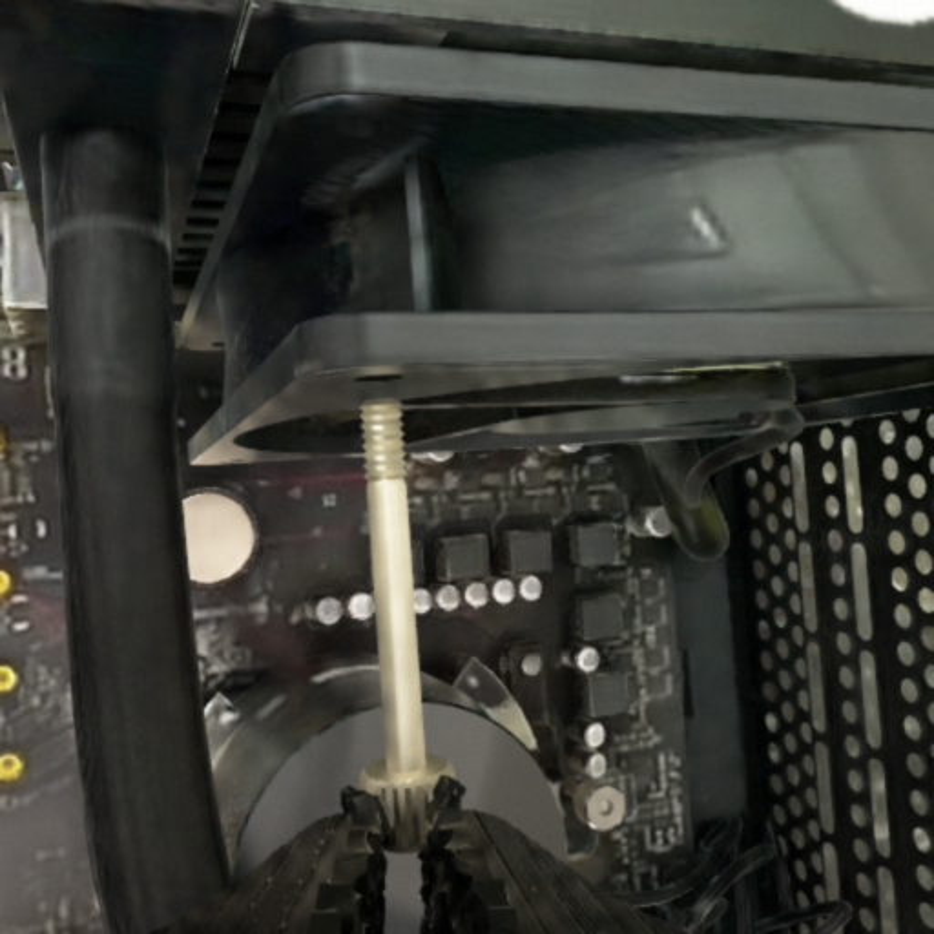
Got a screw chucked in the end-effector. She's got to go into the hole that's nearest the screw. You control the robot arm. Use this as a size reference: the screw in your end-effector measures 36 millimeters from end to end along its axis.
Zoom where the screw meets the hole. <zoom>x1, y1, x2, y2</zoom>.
<zoom>10, 270, 590, 850</zoom>
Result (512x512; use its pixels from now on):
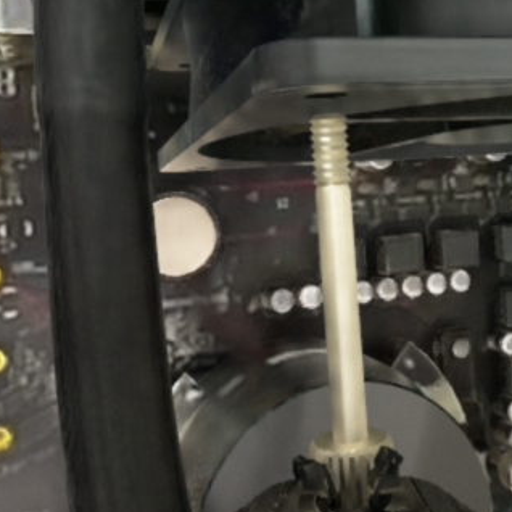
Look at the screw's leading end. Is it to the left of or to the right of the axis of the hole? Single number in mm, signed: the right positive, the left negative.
0
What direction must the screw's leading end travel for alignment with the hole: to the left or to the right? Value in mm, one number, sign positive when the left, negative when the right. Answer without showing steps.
0
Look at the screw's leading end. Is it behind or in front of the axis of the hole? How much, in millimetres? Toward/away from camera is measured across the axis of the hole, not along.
in front, 2 mm
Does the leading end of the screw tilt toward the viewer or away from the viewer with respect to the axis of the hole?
toward
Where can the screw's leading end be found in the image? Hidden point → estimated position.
[327, 114]
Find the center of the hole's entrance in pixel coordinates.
[326, 95]
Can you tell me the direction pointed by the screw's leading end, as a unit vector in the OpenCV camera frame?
[-0.07, -1.00, -0.04]
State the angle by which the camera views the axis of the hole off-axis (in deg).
84°
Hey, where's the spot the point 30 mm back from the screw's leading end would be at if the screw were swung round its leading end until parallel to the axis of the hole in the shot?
[351, 443]
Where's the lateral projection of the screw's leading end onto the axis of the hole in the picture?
[328, 115]
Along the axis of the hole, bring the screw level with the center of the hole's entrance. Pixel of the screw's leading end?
[325, 93]
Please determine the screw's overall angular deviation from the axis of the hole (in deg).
3°
